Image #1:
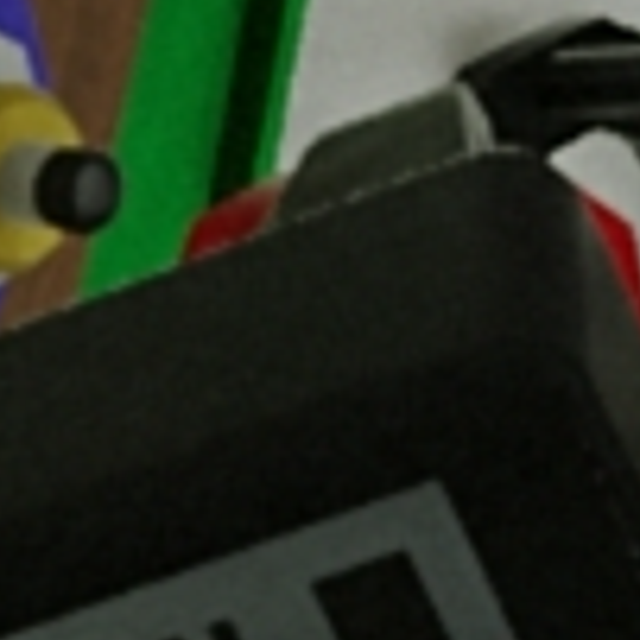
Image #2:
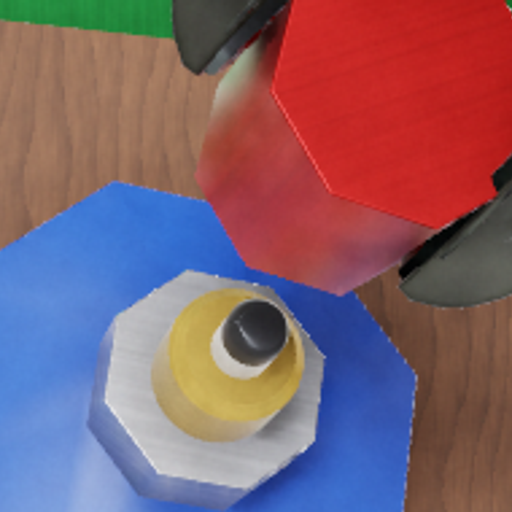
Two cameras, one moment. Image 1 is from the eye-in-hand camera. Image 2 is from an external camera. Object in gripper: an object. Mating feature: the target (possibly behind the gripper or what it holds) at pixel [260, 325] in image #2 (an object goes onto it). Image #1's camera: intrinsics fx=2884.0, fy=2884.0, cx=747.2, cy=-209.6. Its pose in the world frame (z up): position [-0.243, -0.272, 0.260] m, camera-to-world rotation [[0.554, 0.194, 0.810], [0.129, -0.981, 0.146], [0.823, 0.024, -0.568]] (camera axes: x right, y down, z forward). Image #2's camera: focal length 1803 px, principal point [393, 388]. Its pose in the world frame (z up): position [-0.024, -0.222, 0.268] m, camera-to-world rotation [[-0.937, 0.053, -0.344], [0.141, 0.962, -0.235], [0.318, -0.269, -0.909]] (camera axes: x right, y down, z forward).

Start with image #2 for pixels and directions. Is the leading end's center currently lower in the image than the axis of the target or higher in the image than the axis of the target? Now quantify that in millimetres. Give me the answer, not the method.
higher, 9 mm
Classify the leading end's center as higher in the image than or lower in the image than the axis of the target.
higher
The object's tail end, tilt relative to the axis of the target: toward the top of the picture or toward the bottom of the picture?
down
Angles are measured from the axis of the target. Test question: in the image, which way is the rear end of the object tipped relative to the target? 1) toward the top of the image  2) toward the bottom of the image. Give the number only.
2
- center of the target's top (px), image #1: [100, 193]
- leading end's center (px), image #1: [272, 345]
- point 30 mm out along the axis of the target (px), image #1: [381, 234]
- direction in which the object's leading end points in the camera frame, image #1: [-0.83, 0.08, 0.55]
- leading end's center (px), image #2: [319, 169]
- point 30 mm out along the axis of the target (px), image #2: [341, 229]
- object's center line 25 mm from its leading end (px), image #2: [406, 90]
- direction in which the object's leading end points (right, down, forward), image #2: [-0.34, 0.16, 0.93]
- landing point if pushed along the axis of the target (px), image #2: [263, 245]
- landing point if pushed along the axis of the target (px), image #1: [68, 308]
